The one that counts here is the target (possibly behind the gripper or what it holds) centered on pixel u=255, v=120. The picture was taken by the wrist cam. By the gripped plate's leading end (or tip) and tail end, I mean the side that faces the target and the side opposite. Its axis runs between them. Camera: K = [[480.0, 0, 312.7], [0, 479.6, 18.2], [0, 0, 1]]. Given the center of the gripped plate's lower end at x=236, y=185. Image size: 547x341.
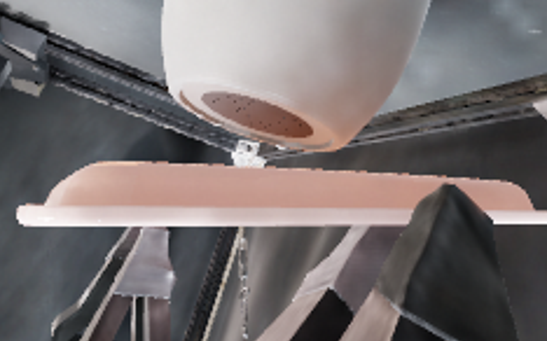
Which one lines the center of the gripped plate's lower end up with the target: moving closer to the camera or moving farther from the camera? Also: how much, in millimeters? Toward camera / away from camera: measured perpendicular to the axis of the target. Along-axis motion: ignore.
Hard to tell from this view: somewhere between 21.0 mm closer and 4.0 mm closer. I'd look again from closer, or from another side.

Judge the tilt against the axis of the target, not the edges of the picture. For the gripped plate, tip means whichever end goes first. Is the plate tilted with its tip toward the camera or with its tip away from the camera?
It's tilted 4° with its tip toward the camera.

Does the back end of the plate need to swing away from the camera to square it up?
No

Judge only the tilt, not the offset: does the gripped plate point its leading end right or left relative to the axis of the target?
Left

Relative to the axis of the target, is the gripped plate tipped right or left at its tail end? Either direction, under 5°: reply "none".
Right

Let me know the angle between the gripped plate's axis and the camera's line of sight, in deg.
88

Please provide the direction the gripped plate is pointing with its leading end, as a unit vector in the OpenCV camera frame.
[0.01, -0.93, 0.37]

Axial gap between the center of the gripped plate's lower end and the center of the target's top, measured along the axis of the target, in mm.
24.4 mm

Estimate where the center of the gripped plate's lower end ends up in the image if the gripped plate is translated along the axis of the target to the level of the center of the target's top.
x=255, y=128
